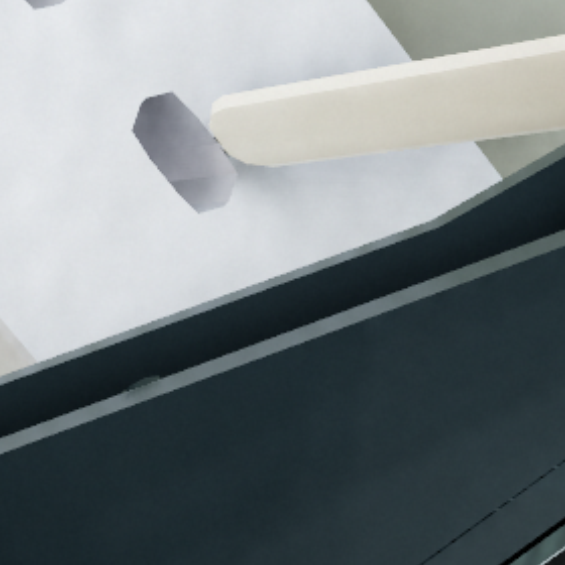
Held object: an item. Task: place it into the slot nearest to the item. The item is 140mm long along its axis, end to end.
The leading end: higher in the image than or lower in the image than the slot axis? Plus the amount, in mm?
Higher, 0.7 mm

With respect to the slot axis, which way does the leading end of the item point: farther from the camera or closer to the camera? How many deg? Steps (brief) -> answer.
Leading end at (220, 135)
20 mm back along its center line: (432, 102)
If it were straight, that would be at (380, 111)
The difference has a component of 56.1 px farther from the camera
At about 14.66 px/mm, that's 56.1 / 14.66 = 3.8 mm
Its rear end leans asin(3.8 / 20) = 11° that way, so its leading end points closer to the camera
=> Closer, 11°

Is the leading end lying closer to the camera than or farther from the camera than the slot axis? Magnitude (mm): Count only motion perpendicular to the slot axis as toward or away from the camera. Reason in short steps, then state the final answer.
Leading end at (220, 135), slot at (185, 152)
Gap along the axis ≈ 1.7 mm
Pushed straight in, it lands at (208, 137)
Its miss has a component of 24.9 px farther from the camera
Scale that way ≈ 13.47 px/mm
Offset = 24.9 / 13.47 = 1.8 mm
=> Farther, 1.8 mm

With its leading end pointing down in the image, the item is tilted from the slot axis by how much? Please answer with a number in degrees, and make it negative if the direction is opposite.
0

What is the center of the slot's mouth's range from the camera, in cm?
13.3 cm

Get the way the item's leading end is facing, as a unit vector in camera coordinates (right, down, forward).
[-0.61, 0.15, 0.77]

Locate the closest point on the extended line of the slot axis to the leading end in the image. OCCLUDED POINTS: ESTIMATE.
(197, 150)

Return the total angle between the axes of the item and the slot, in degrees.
11°
